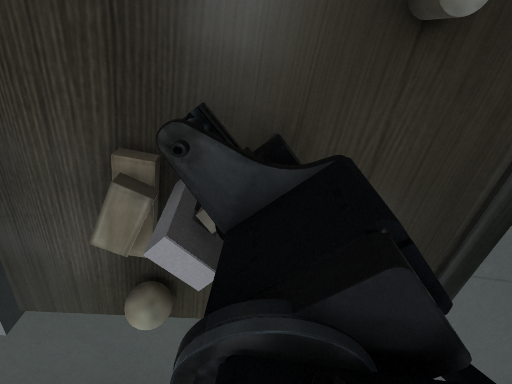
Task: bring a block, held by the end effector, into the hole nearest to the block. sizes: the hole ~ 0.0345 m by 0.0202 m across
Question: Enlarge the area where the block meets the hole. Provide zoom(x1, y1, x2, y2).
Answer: zoom(110, 150, 260, 300)
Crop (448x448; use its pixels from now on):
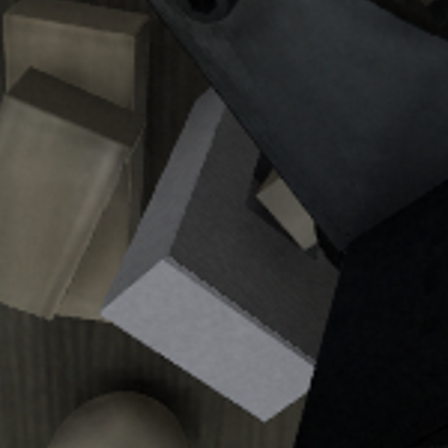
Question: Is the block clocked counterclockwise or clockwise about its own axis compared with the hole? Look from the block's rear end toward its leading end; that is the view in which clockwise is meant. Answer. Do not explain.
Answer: Clockwise
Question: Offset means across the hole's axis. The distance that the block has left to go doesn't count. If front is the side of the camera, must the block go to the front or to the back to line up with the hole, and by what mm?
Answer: To the back, 14.7 mm.
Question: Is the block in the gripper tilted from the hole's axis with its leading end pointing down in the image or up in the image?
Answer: Up
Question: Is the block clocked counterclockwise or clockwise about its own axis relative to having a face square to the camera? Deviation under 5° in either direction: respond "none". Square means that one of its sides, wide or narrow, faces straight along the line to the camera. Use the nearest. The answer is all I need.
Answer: Counterclockwise
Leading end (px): (298, 191)
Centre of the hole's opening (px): (291, 188)
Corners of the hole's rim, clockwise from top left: (268, 122), (328, 173), (316, 261), (244, 205)
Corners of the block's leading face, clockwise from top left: (294, 137), (336, 186), (303, 252), (253, 196)
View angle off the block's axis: 62°
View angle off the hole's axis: 62°
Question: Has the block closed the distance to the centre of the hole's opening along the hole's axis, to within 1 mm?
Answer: No
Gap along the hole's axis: 8.9 mm
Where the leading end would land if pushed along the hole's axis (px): (269, 215)
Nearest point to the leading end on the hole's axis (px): (318, 165)
